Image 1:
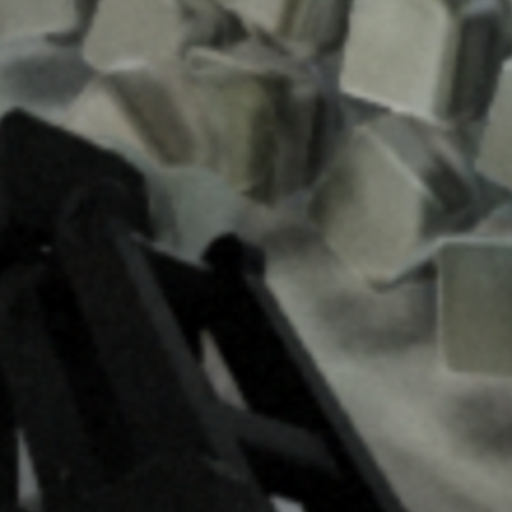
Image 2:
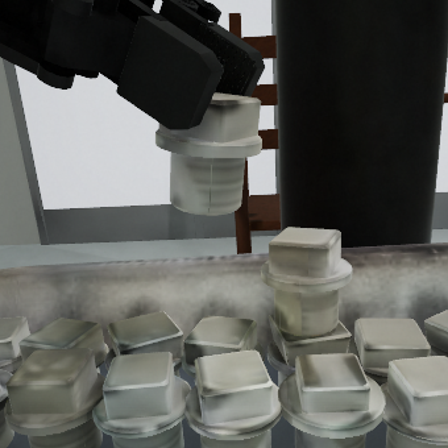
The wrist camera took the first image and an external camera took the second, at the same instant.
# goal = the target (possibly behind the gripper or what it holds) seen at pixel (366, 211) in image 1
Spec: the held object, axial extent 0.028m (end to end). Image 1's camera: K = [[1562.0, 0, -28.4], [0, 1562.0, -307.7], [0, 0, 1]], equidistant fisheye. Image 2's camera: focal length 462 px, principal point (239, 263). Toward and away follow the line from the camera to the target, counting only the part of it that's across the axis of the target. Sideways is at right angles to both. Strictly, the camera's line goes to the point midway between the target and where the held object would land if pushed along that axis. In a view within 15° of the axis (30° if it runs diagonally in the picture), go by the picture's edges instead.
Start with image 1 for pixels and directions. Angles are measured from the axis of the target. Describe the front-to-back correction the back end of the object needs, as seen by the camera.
Leaning toward the camera
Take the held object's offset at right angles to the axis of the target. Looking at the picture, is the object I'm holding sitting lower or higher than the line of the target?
higher
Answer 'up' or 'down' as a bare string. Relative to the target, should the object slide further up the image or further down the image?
down
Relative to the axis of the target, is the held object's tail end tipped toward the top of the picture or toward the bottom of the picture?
Up
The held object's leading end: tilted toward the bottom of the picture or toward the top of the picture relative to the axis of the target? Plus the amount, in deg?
9° down
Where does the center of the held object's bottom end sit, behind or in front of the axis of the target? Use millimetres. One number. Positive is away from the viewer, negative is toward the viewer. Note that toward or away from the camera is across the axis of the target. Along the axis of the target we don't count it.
-4.1
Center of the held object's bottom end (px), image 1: (197, 245)
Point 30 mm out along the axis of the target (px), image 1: (232, 254)
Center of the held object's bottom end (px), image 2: (205, 204)
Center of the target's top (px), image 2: (220, 327)
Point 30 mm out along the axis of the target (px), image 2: (214, 236)
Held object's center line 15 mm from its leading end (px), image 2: (208, 149)
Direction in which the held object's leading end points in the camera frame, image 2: [-0.08, 0.90, 0.42]
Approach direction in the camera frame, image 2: [0.05, 0.94, 0.34]
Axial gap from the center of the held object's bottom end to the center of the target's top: 40.4 mm
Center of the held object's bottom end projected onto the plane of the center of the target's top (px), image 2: (215, 335)
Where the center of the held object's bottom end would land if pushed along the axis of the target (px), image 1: (384, 188)
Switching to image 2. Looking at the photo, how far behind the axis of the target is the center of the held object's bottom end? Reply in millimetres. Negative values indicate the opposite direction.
-4.4
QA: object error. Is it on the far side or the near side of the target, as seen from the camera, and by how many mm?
Near side, 4.4 mm
